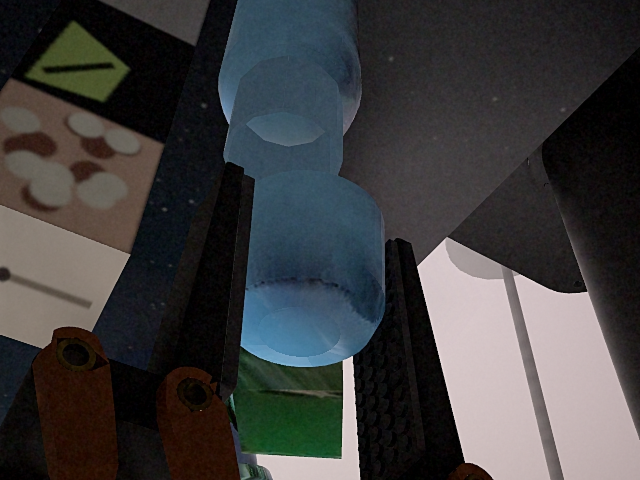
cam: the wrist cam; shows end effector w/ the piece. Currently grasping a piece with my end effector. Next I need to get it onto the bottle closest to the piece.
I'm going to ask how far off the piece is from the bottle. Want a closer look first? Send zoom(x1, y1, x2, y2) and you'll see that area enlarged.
zoom(160, 40, 480, 360)
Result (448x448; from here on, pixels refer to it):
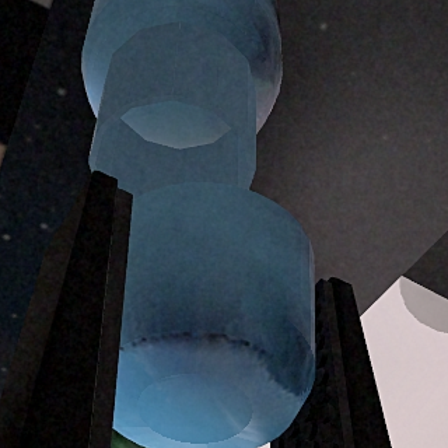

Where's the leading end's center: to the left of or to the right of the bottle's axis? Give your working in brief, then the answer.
Leading end at (206, 264), bottle at (172, 167)
Gap along the axis ≈ 26.5 mm
Pushed straight on, it lands at (210, 178)
Its miss has a component of 39.3 px to the right
Scale that way ≈ 5.08 px/mm
Offset = 39.3 / 5.08 = 7.7 mm
=> right

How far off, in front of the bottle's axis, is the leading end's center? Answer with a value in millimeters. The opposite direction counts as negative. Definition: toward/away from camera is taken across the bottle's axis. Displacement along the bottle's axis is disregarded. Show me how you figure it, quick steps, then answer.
Leading end at (206, 264), bottle at (172, 167)
Gap along the axis ≈ 26.5 mm
Pushed straight on, it lands at (210, 178)
Its miss has a component of 7.8 px away from the viewer
Scale that way ≈ 4.17 px/mm
Offset = 7.8 / 4.17 = 1.9 mm
=> -1.9

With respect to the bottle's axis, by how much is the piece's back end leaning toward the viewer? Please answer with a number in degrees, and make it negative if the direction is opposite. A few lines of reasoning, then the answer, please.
Leading end at (206, 264)
30 mm back along its center line: (196, 397)
If it were straight, that would be at (199, 386)
The difference has a component of 11.9 px away from the viewer
At about 4.34 px/mm, that's 11.9 / 4.34 = 2.7 mm
Its back end leans asin(2.7 / 30) = 5° that way, so its leading end points toward the viewer
=> -5
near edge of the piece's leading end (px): (214, 182)
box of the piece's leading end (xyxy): [98, 182, 314, 335]
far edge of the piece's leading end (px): (199, 334)
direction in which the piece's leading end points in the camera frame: [0.04, -0.72, 0.69]
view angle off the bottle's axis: 35°
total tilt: 5°
